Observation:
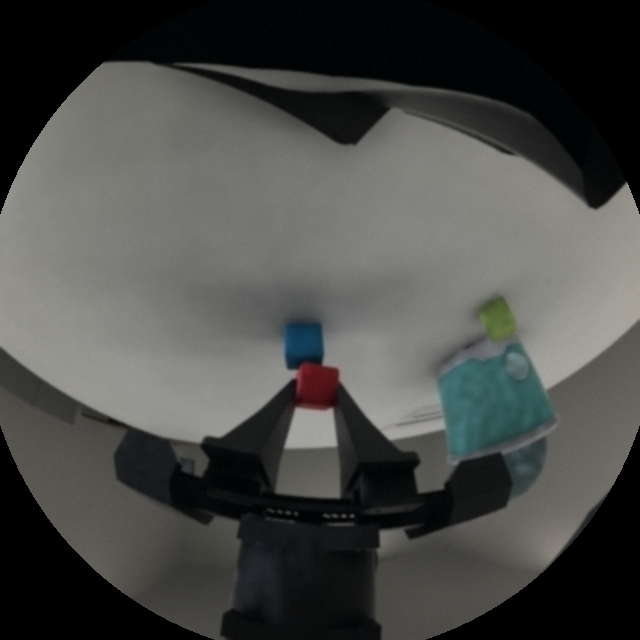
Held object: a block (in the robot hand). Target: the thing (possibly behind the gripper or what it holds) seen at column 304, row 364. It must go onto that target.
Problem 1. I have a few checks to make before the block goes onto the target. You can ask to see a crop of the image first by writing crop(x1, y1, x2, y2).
crop(280, 330, 380, 430)
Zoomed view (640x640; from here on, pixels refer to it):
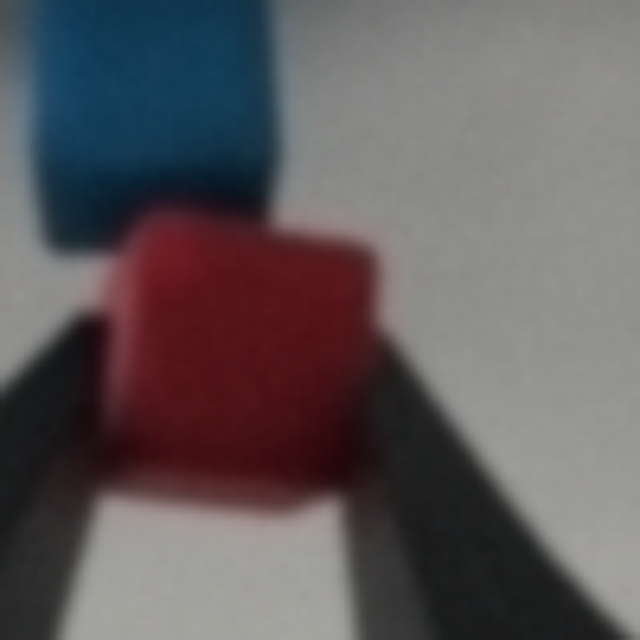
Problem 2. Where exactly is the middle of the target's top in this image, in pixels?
(156, 217)
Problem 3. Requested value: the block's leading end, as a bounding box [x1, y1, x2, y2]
[101, 200, 386, 301]
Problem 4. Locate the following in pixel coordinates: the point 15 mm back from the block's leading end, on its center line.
(225, 391)
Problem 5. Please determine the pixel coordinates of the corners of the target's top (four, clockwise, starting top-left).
(31, 168), (282, 163), (265, 259), (46, 264)
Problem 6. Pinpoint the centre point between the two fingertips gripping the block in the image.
(253, 344)
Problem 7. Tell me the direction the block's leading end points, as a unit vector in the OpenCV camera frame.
[0.07, -0.86, 0.50]
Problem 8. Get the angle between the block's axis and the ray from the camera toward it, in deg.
72.2
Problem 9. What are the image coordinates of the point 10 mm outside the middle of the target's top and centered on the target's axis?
(159, 303)
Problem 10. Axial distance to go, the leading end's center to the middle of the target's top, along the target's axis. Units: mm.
5 mm
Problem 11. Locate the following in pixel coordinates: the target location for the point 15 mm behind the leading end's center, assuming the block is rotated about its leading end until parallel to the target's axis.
(244, 388)
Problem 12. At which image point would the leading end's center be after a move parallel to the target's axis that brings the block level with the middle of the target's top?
(233, 215)
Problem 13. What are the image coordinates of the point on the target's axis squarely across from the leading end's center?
(158, 258)
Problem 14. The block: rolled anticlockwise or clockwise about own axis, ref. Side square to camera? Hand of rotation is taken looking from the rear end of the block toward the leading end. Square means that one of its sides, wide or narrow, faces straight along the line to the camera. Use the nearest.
Clockwise
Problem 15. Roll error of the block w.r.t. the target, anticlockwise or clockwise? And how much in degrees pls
12.6 degrees clockwise
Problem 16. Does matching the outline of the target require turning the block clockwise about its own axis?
No
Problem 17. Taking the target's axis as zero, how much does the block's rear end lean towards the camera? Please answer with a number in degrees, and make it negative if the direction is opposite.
-5.2
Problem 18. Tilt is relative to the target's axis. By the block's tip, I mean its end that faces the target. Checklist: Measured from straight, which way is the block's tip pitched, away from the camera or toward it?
The tip is pitched 5.2° toward the camera.
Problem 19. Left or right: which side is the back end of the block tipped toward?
Left
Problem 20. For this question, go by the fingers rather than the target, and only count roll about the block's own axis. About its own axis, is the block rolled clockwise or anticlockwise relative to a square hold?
Clockwise
